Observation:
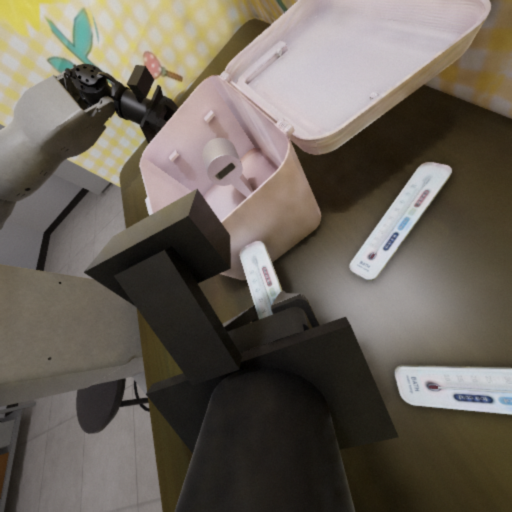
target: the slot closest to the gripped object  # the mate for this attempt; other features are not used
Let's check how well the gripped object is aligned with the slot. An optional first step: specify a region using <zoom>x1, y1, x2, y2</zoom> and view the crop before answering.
<zoom>160, 150, 350, 340</zoom>
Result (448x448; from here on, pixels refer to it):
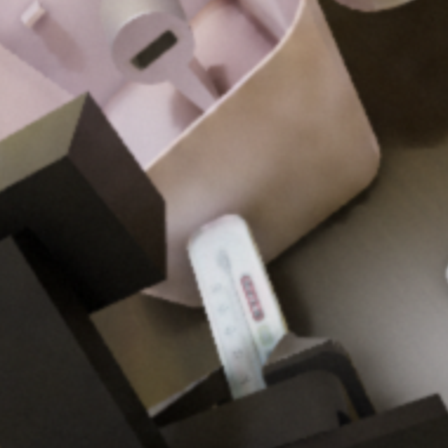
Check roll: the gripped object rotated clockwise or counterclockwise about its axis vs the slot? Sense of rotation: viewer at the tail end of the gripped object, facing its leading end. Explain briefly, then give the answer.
Across its leading end, its midline runs from [193, 234] to [235, 215]
Matched to the slot, that would run from [195, 235] to [233, 213]
So it's rolled about 10° clockwise
Final answer: Clockwise
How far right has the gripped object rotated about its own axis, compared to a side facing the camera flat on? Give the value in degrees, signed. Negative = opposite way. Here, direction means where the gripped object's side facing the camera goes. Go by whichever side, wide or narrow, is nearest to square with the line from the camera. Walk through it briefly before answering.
Across its leading end, its midline runs from [193, 234] to [235, 215]
Square to the camera, that would run from [192, 232] to [236, 217]
So it's rolled about 13° left
Final answer: -13
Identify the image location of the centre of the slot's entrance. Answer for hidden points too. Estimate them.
[154, 50]
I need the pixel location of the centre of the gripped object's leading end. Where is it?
[214, 224]
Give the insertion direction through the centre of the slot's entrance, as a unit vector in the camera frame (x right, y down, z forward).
[-0.29, -0.84, 0.46]
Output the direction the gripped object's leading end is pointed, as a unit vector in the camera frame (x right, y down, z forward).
[-0.29, -0.85, 0.43]
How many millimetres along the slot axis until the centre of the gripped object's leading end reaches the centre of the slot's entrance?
122.8 mm
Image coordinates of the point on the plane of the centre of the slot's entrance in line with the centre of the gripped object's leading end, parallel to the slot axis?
[155, 54]
